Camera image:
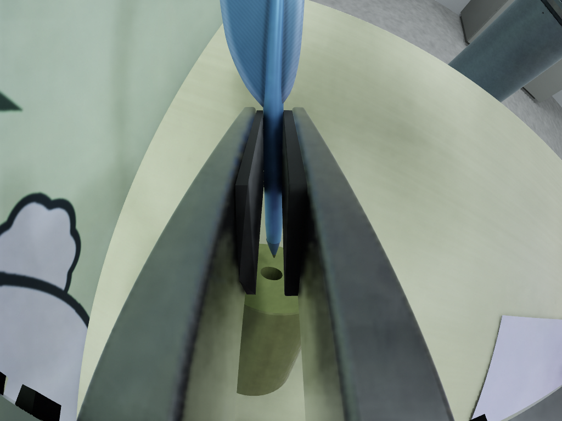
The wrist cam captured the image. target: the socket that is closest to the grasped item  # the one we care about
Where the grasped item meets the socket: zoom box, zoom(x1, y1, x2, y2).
zoom(220, 200, 320, 300)
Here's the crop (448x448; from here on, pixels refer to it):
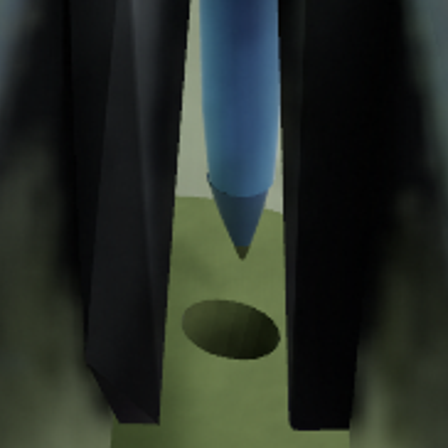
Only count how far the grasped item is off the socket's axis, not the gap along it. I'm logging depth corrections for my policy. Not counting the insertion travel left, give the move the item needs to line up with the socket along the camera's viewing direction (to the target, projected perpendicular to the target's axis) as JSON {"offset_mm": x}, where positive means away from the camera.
{"offset_mm": -4.9}
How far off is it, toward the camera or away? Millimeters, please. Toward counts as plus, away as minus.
-4.9 mm
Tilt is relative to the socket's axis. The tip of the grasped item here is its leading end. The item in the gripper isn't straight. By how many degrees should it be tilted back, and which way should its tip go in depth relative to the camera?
6°, tip toward the camera
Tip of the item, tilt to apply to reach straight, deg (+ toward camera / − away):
6°
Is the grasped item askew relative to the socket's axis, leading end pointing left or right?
Right
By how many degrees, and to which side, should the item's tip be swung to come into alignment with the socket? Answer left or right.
12 degrees, left
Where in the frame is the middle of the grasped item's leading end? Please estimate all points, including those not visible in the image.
(242, 258)
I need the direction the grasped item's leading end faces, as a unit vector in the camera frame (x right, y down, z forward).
[0.01, 0.88, 0.47]
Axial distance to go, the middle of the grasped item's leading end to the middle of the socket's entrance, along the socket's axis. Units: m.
0.0046 m
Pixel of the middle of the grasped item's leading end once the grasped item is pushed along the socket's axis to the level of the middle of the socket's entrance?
(233, 297)
